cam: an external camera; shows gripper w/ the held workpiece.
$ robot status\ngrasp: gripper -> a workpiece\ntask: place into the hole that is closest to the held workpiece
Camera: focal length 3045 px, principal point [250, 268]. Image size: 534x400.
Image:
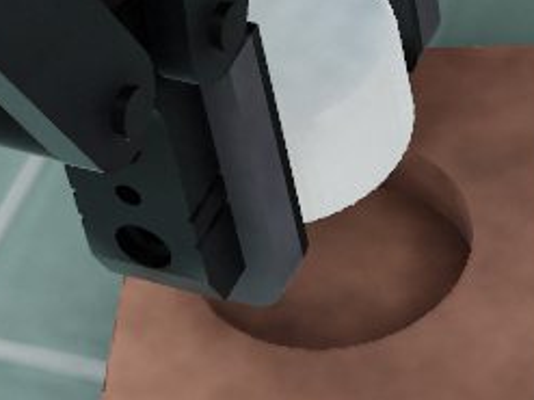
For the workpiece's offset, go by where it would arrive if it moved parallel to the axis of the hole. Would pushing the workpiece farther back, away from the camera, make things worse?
Yes
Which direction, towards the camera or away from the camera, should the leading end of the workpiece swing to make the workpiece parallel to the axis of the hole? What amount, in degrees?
1° away
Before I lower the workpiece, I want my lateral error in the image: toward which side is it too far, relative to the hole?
The left.
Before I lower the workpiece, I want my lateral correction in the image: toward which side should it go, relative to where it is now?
The right.
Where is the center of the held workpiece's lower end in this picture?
[278, 130]
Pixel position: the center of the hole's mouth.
[330, 240]
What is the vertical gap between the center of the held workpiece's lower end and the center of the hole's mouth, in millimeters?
16.4
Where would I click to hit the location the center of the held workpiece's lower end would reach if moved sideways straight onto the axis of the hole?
[314, 141]
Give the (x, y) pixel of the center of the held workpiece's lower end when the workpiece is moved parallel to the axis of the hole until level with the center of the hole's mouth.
[296, 229]
